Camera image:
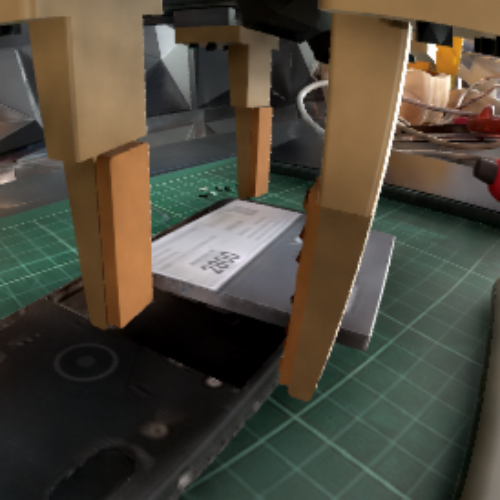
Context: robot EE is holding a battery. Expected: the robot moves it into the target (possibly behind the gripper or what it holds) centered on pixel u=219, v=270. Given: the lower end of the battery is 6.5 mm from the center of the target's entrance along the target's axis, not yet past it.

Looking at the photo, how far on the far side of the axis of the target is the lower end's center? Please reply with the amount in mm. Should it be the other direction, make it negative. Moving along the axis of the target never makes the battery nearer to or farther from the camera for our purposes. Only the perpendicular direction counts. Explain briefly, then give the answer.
Lower end at (282, 257), target at (219, 270)
Gap along the axis ≈ 6.5 mm
Pushed straight in, it lands at (280, 278)
Its miss has a component of 4.7 px closer to the camera
Scale that way ≈ 1.67 px/mm
Offset = 4.7 / 1.67 = 2.8 mm
Final answer: -2.8
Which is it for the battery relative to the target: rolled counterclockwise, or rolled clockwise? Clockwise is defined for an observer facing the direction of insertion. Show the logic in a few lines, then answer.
Across its lower end, its midline runs from (188, 233) to (384, 285)
Matched to the target, that would run from (195, 230) to (381, 290)
So it's rolled about 8° counterclockwise
Final answer: counterclockwise
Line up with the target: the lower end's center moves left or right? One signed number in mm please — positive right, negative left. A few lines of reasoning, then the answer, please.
Lower end at (282, 257), target at (219, 270)
Gap along the axis ≈ 6.5 mm
Pushed straight in, it lands at (280, 278)
Its miss has a component of 61.6 px right
Scale that way ≈ 3.44 px/mm
Offset = 61.6 / 3.44 = 17.9 mm
Final answer: -17.9
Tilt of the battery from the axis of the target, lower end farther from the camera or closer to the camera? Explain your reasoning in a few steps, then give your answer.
Lower end at (282, 257)
10 mm back along its center line: (287, 223)
If it were straight, that would be at (284, 224)
The difference has a component of 1.4 px farther from the camera
At about 1.44 px/mm, that's 1.4 / 1.44 = 1.0 mm
Its back end leans asin(1.0 / 10) = 6° that way, so its lower end points closer to the camera
Final answer: closer
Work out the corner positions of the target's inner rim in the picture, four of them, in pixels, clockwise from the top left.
(43, 298), (206, 208), (361, 246), (241, 390)
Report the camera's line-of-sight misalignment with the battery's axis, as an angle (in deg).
70°
